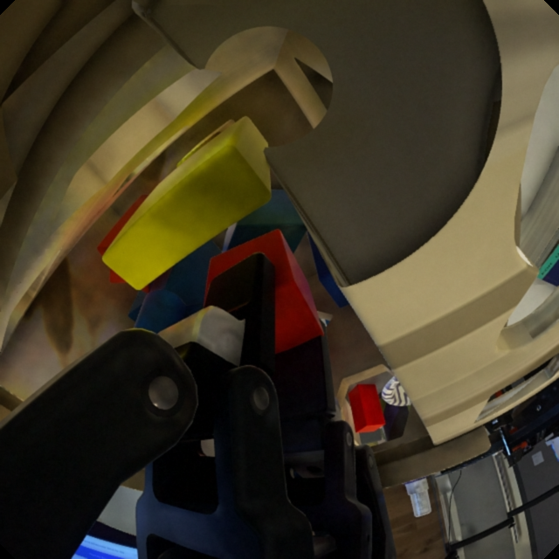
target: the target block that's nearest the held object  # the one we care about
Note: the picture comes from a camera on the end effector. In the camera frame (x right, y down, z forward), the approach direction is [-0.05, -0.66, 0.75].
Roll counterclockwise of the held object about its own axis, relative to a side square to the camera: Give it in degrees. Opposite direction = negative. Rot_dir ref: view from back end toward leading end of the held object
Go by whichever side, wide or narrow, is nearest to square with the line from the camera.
29
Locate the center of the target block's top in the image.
[260, 252]
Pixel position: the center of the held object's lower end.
[260, 270]
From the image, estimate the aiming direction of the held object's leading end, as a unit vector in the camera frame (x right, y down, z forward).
[-0.04, -0.66, 0.75]
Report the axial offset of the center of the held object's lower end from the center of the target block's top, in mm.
12.9 mm
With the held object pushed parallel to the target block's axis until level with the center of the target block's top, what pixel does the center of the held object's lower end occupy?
[260, 251]
